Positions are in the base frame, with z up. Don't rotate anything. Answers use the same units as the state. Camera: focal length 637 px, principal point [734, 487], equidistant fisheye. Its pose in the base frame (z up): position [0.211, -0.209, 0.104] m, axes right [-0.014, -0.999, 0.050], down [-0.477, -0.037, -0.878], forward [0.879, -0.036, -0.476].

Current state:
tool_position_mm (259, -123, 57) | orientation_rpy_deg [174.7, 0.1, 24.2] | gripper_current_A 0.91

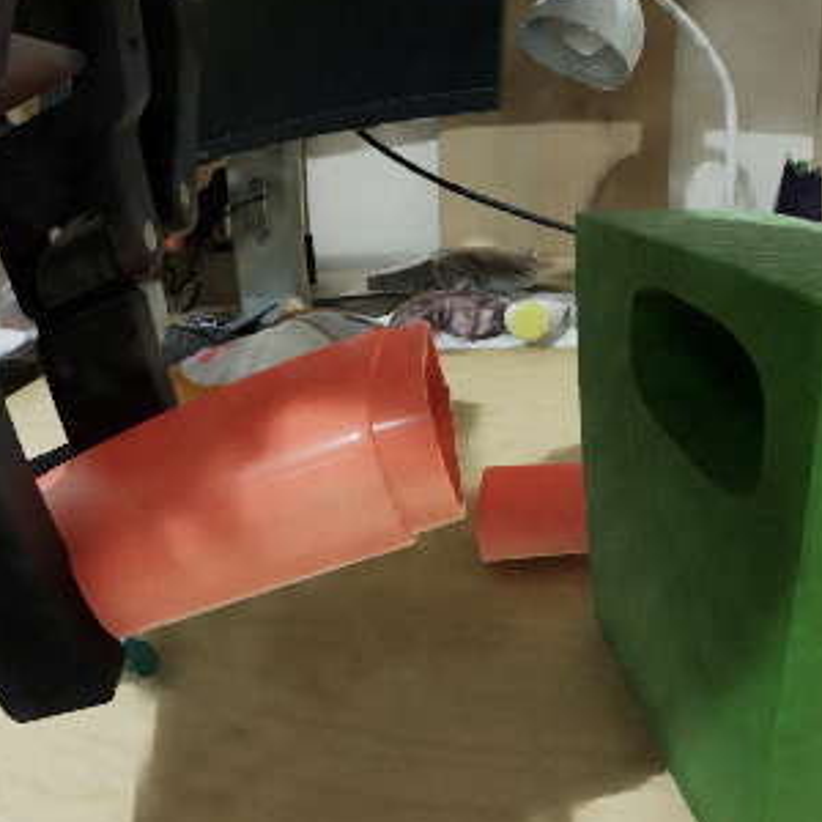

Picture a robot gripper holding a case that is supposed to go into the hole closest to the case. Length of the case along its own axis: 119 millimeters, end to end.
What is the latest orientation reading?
[174.7, 0.1, 24.2]

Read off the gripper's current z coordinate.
57 mm
